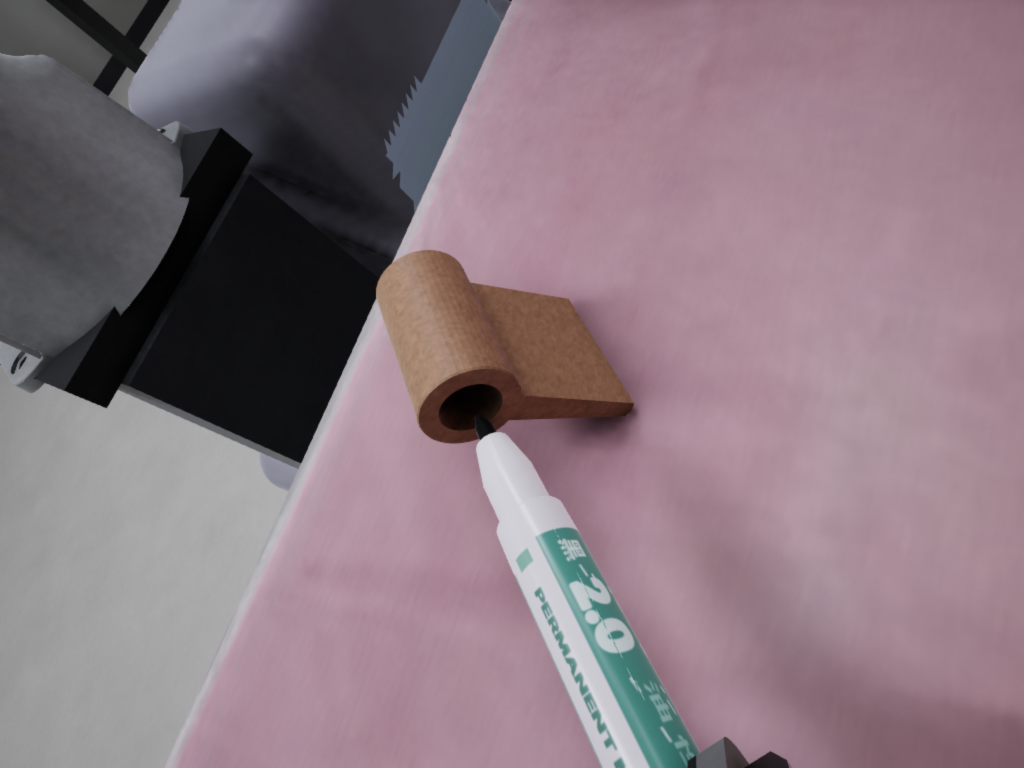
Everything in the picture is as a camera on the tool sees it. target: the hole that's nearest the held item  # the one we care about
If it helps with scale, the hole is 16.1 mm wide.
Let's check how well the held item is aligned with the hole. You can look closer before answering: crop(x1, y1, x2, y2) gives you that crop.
crop(340, 360, 570, 590)
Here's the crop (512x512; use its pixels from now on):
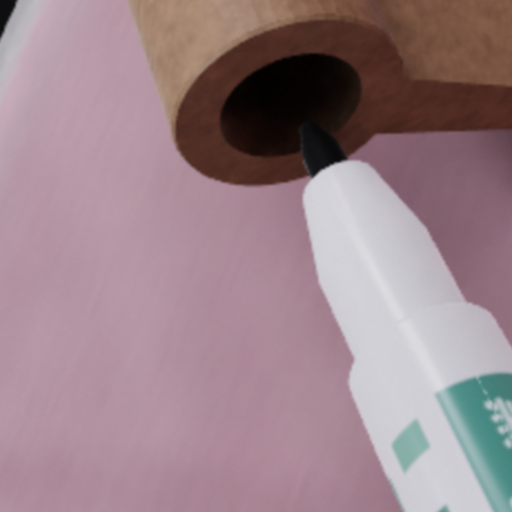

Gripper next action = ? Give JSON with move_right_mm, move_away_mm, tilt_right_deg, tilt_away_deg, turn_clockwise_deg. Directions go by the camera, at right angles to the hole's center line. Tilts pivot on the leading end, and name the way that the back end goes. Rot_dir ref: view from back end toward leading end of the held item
{"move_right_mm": -0.9, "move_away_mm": -1.4, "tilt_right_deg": -3, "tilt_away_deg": 1, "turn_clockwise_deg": 0}
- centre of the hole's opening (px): [291, 106]
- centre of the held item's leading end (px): [308, 126]
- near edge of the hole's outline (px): [272, 61]
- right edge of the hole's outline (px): [360, 78]
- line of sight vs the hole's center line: 51°
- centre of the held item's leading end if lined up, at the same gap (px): [297, 122]
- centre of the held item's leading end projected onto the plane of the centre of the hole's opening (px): [301, 111]
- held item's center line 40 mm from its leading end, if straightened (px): [440, 443]
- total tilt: 3°
